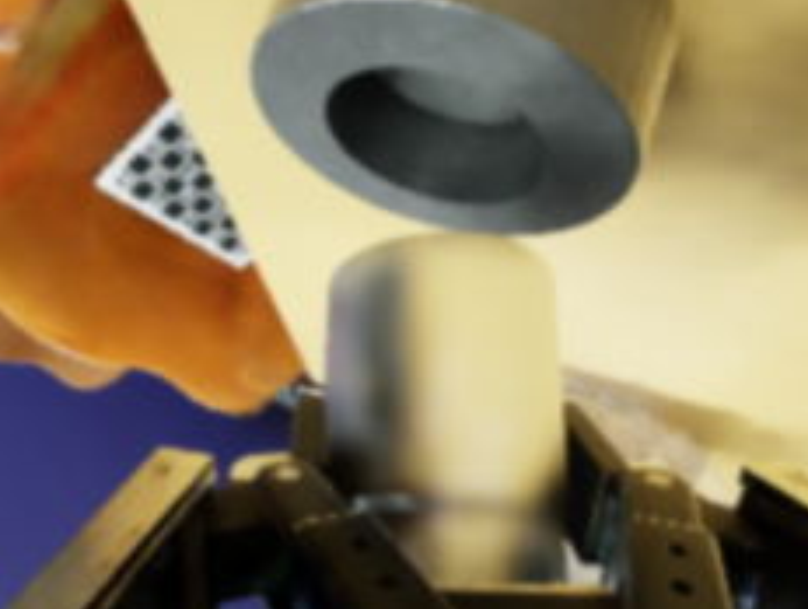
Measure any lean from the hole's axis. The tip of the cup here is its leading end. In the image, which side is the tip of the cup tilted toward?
Left
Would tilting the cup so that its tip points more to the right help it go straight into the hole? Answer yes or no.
yes
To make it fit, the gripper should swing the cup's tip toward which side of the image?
Right
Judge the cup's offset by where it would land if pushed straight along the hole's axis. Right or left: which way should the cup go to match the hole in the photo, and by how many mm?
Left, 10.5 mm
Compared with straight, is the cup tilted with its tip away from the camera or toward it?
It's tilted with its tip away from the camera.
